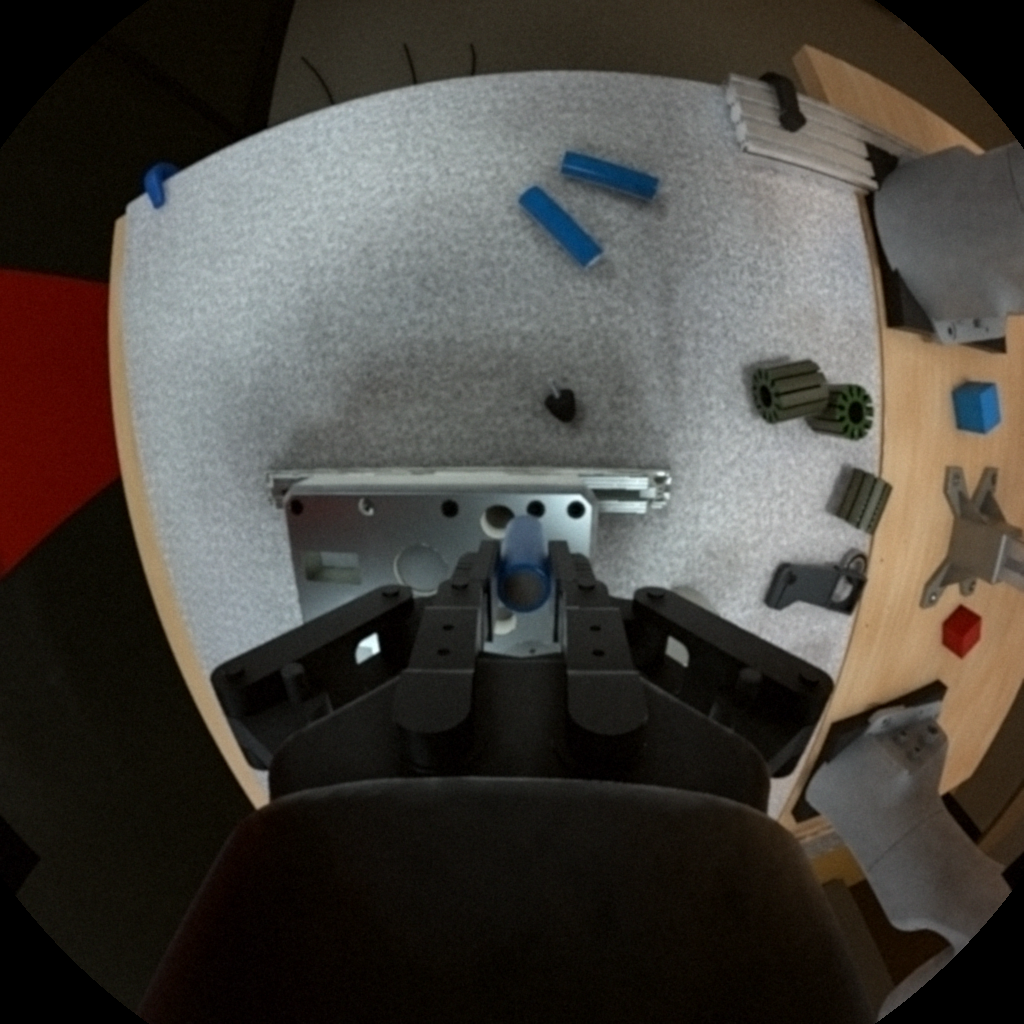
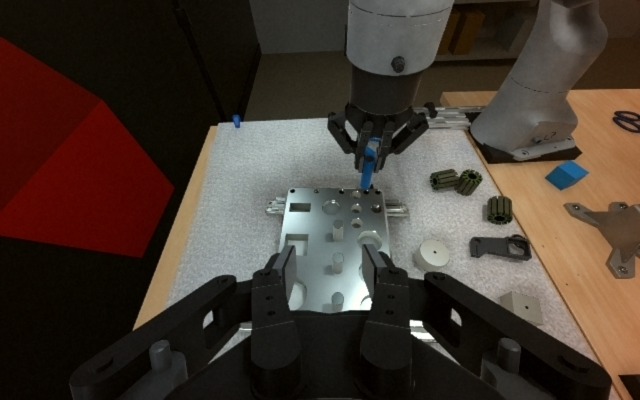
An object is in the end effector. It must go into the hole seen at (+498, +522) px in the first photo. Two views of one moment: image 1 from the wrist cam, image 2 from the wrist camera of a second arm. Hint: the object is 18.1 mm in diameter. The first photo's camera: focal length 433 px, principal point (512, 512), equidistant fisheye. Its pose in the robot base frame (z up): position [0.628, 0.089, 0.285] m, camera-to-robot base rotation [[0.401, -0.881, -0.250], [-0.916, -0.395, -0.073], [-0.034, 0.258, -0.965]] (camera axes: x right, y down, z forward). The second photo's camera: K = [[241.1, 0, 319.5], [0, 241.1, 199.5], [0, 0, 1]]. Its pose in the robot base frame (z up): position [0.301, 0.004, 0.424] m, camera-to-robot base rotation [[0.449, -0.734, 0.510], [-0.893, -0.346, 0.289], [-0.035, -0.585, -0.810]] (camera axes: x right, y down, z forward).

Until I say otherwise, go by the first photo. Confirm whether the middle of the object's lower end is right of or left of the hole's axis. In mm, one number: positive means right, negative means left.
13.7
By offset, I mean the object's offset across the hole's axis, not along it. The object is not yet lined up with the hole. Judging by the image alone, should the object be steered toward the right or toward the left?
Toward the left
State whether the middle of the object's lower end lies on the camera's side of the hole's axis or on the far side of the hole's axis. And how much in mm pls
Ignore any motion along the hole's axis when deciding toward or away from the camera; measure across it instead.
4.1 mm to the camera's side
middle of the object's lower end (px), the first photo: (525, 533)
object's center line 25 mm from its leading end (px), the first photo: (524, 550)
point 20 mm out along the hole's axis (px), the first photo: (495, 533)
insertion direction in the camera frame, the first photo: [0.03, -0.26, 0.97]
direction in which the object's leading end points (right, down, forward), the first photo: [0.04, -0.24, 0.97]
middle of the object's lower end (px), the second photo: (364, 185)
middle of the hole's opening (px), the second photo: (355, 195)
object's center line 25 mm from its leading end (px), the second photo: (366, 175)
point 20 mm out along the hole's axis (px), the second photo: (356, 188)
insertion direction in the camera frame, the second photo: [0.04, 0.58, 0.81]
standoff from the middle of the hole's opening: 26.0 mm
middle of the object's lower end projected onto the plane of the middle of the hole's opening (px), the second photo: (363, 194)
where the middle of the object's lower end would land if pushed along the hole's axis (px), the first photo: (525, 517)
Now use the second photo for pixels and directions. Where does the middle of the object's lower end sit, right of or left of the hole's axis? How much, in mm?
13.5 mm right
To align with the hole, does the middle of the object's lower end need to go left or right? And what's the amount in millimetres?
13.5 mm left
